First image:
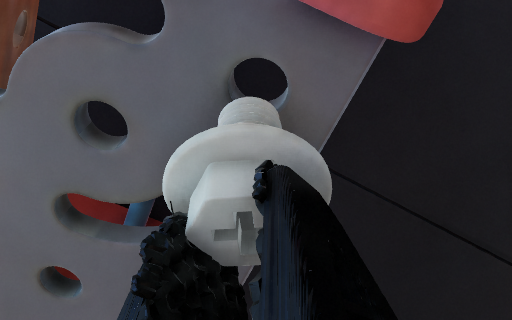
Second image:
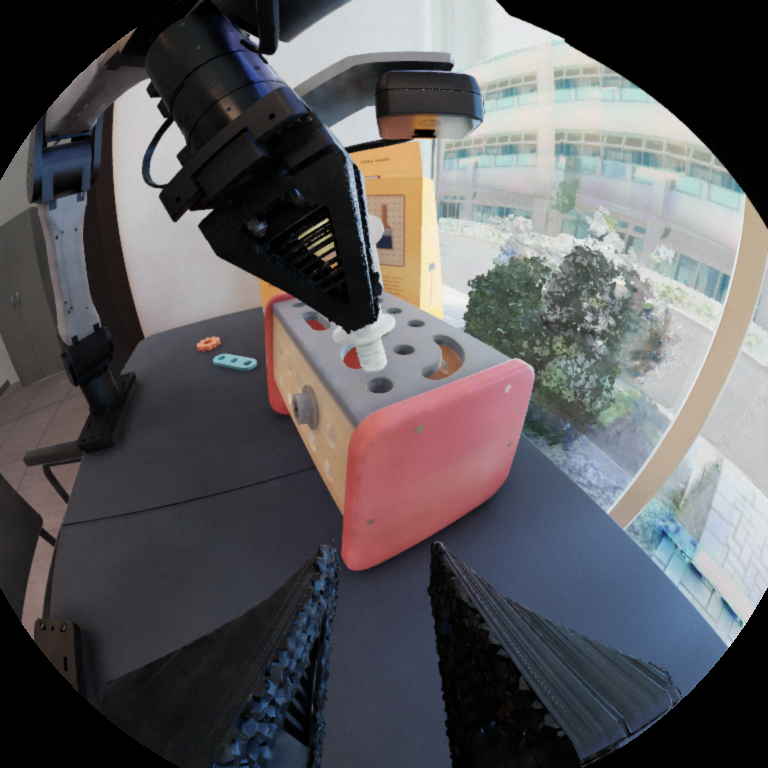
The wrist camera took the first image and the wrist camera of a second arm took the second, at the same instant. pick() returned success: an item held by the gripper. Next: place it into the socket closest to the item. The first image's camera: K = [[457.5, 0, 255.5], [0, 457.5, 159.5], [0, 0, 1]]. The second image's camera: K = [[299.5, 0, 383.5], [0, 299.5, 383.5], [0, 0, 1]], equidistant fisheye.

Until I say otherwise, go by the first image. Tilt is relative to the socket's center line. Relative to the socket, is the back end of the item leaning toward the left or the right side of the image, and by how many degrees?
Toward the right side, 10 degrees
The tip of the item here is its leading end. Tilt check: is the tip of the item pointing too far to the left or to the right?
left
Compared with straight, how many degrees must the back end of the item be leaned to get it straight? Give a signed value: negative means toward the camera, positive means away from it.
-10°
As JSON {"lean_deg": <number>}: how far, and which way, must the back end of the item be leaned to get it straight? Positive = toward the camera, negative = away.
{"lean_deg": 10}
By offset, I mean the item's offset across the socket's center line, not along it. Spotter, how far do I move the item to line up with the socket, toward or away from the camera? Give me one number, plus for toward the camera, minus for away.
+3.3 mm
